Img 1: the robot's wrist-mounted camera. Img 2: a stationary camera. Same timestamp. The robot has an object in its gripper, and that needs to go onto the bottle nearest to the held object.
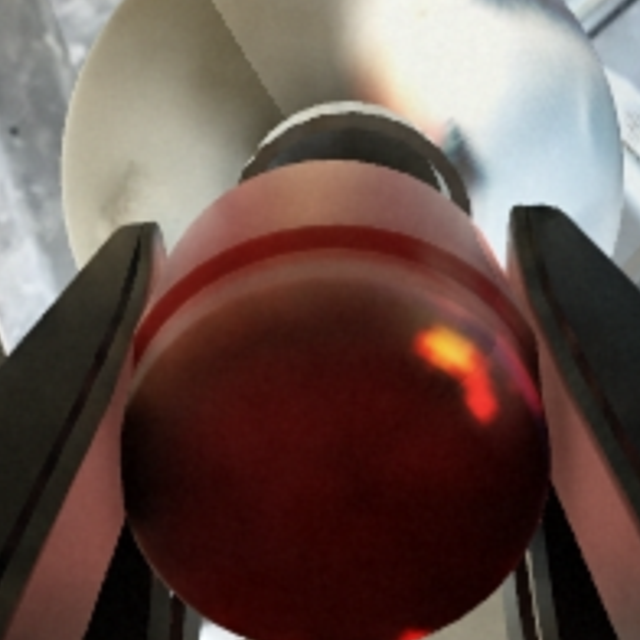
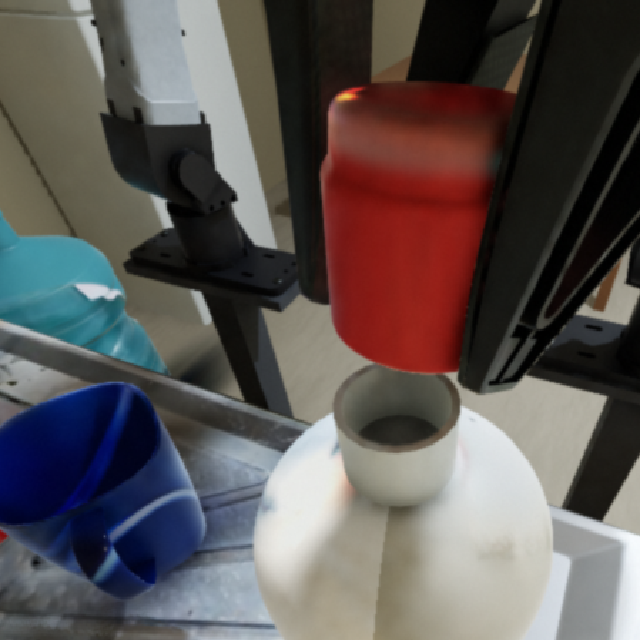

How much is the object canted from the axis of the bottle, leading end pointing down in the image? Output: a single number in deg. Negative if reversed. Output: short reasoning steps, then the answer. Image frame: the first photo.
Leading end at (333,326)
30 mm back along its center line: (336,493)
If it were straight, that would be at (335,447)
The difference has a component of 47.4 px down in the image
At about 16.13 px/mm, that's 47.4 / 16.13 = 2.9 mm
Its back end leans asin(2.9 / 30) = 6° that way, so its leading end points up in the image
=> -6

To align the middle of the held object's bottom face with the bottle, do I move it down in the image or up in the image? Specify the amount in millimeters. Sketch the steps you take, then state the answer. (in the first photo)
Leading end at (333,326), bottle at (350,233)
Gap along the axis ≈ 15.0 mm
Pushed straight on, it lands at (332,289)
Its miss has a component of 55.4 px down in the image
Scale that way ≈ 10.72 px/mm
Offset = 55.4 / 10.72 = 5.2 mm
=> 5.2 mm up
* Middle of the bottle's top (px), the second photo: (396,402)
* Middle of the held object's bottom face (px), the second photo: (423,322)
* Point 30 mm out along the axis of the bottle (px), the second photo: (387,240)
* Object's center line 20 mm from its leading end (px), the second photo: (434,186)
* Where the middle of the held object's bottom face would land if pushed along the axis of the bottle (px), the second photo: (423,390)
